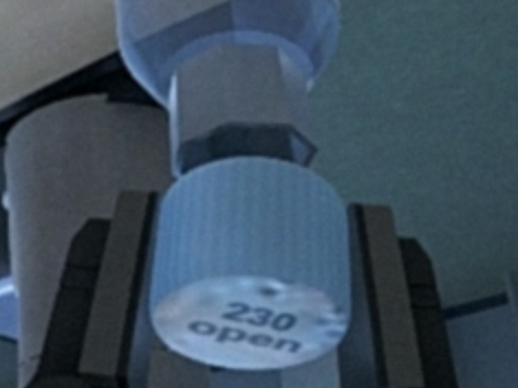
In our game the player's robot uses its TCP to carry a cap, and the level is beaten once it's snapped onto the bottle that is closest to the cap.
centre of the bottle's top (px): (244, 162)
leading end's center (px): (252, 220)
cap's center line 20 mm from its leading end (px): (249, 316)
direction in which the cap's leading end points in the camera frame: [0.02, -0.78, 0.63]
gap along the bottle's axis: 13 mm
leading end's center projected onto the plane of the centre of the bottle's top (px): (245, 160)
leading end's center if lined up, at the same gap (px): (251, 221)
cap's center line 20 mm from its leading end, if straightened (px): (265, 326)
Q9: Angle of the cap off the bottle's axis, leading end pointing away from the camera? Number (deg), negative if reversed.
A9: 14
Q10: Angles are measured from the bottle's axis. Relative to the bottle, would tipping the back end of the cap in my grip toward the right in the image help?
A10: Yes
